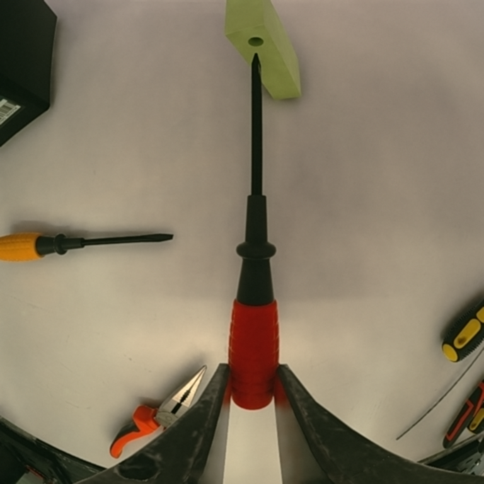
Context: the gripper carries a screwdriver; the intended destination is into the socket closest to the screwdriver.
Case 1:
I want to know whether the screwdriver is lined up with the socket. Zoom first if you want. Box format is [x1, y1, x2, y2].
[210, 0, 310, 100]
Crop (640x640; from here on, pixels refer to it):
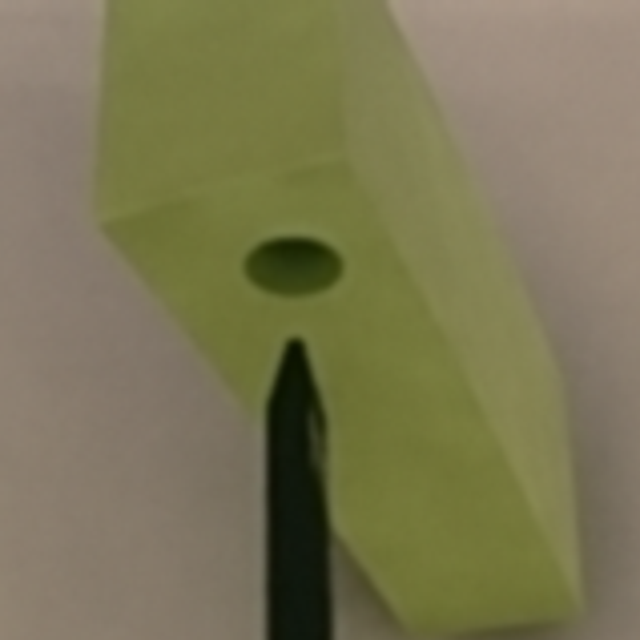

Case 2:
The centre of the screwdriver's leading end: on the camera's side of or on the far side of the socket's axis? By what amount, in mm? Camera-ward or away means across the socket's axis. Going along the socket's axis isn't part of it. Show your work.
Leading end at (295, 341), socket at (293, 267)
Gap along the axis ≈ 5.9 mm
Pushed straight in, it lands at (294, 283)
Its miss has a component of 15.8 px away from the camera
Scale that way ≈ 8.39 px/mm
Offset = 15.8 / 8.39 = 1.9 mm
Answer: Far side, 1.9 mm

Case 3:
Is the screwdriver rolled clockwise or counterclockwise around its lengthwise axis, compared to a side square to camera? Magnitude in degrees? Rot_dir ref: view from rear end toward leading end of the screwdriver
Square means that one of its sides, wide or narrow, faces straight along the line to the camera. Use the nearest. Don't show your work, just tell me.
Counterclockwise, 20°

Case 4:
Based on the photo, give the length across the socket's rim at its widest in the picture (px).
101 px

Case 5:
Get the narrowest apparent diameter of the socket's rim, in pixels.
60 px

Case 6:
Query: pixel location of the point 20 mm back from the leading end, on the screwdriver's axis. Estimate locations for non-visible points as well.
(298, 574)

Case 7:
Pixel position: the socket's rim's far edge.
(294, 297)

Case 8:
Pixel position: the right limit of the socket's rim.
(344, 267)

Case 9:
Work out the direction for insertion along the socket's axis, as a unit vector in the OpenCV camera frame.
[0.01, -1.00, -0.07]

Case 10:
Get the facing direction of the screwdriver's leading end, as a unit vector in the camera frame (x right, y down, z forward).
[0.01, -0.99, -0.12]

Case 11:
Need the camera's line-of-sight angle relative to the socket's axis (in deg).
49°
